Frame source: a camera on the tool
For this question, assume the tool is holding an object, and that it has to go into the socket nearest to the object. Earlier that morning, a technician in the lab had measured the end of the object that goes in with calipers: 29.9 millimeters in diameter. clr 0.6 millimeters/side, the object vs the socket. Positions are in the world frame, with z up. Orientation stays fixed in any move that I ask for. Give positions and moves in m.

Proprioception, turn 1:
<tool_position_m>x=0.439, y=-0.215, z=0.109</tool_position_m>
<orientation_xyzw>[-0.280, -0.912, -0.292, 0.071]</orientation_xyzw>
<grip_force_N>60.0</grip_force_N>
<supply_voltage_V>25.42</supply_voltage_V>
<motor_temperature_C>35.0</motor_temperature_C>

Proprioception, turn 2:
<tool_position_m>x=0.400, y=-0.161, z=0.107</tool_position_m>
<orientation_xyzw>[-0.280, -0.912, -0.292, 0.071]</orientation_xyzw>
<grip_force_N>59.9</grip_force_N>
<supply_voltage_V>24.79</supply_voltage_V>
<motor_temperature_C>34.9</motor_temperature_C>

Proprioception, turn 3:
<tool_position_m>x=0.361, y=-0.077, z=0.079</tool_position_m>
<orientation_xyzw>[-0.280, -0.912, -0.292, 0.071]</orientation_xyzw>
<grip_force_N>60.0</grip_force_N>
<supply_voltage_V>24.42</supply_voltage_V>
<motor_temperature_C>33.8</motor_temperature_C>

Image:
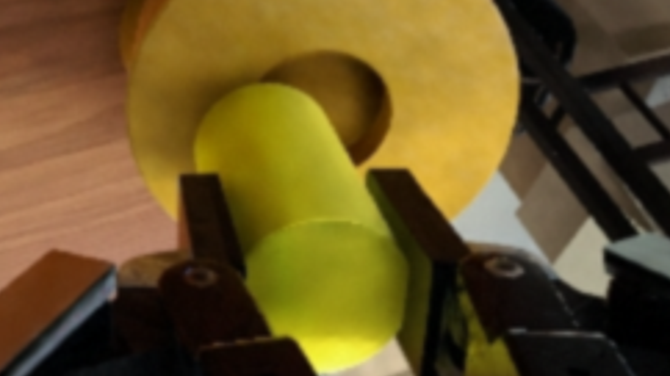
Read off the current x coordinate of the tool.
0.361 m
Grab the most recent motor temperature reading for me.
33.8 C
